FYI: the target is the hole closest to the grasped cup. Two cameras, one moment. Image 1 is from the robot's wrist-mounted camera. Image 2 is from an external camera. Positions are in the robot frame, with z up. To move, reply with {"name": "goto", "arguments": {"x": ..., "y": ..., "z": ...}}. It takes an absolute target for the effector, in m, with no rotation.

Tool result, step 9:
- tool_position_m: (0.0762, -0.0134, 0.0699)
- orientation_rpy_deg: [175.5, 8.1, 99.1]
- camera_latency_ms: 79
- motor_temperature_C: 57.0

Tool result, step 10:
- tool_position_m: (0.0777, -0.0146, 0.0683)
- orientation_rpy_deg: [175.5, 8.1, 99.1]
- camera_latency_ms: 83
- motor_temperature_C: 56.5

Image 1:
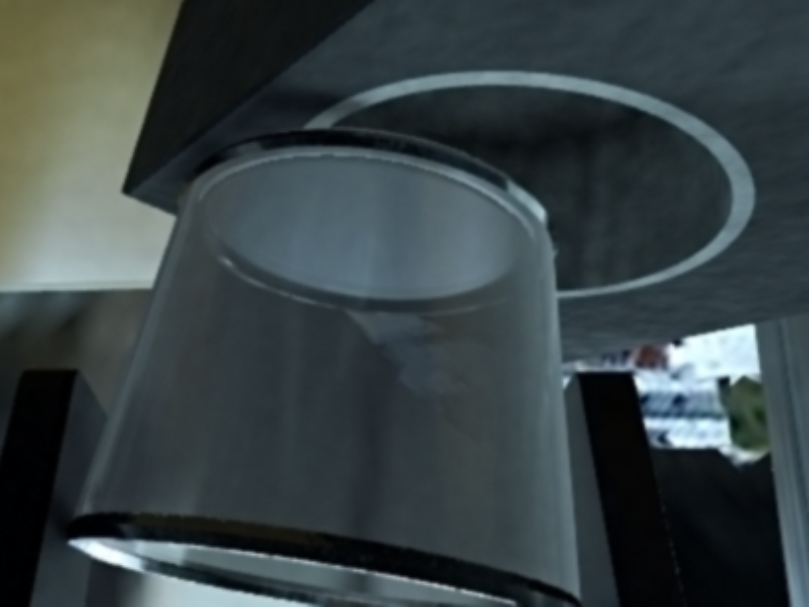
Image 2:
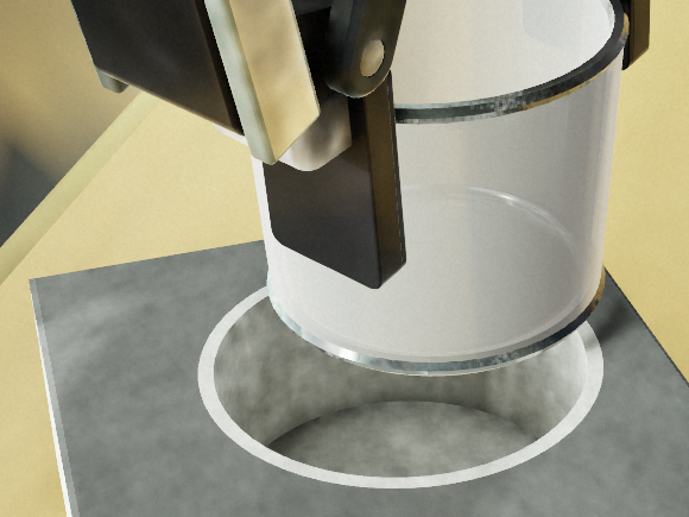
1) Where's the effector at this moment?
(0.0777, -0.0146, 0.0683)

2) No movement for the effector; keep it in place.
{"name": "goto", "arguments": {"x": 0.0777, "y": -0.0146, "z": 0.0683}}

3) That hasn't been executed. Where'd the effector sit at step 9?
(0.0762, -0.0134, 0.0699)

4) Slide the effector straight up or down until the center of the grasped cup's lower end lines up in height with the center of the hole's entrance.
{"name": "goto", "arguments": {"x": 0.0777, "y": -0.0146, "z": 0.0674}}
